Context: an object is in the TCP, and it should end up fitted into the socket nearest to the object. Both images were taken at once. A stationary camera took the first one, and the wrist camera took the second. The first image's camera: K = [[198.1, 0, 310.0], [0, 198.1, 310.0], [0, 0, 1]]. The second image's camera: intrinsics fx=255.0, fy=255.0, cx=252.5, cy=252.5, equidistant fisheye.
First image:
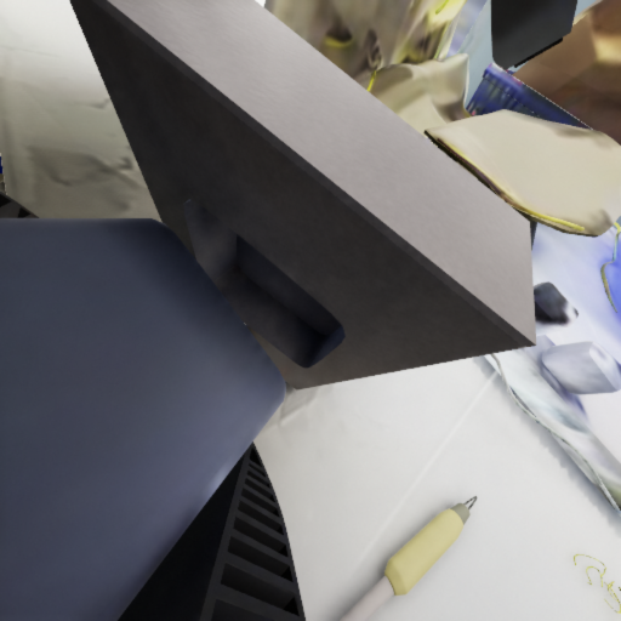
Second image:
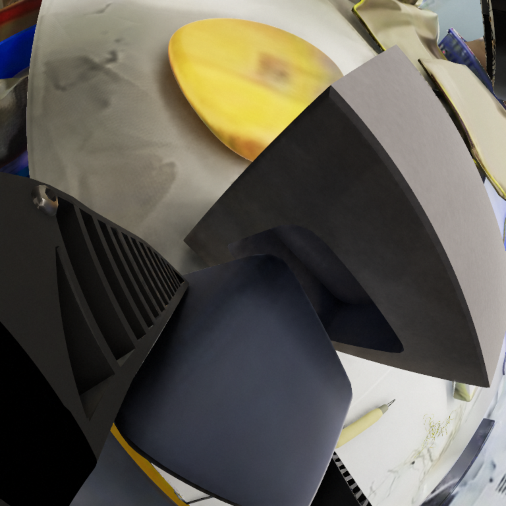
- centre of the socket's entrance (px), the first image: [259, 306]
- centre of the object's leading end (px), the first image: [204, 342]
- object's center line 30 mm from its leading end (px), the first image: [84, 410]
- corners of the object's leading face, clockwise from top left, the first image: [160, 208], [308, 393], [231, 423], [140, 310]
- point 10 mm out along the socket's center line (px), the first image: [240, 325]
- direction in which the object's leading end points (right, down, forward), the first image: [0.48, -0.38, 0.79]
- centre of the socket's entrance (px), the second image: [312, 300]
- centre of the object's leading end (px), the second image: [262, 339]
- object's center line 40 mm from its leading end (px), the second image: [189, 438]
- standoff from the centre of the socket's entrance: 22 mm
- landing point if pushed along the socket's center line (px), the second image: [299, 290]
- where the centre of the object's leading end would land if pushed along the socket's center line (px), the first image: [248, 301]
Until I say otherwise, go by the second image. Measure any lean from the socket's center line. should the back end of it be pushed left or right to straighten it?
left
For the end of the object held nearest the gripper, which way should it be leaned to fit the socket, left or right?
left
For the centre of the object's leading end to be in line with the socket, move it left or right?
right
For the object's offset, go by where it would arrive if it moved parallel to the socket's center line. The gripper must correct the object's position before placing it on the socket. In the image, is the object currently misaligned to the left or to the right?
To the left
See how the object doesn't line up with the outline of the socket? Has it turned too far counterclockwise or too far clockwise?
clockwise
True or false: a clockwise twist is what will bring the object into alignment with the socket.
False
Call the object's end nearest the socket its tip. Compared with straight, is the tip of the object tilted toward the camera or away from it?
The tip is tilted 23° away from the camera.
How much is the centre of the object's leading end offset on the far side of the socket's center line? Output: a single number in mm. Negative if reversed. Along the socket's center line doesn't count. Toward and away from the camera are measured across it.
0
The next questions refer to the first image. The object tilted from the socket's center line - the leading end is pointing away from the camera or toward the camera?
away
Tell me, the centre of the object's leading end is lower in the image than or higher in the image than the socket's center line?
higher
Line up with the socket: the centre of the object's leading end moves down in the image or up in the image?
down
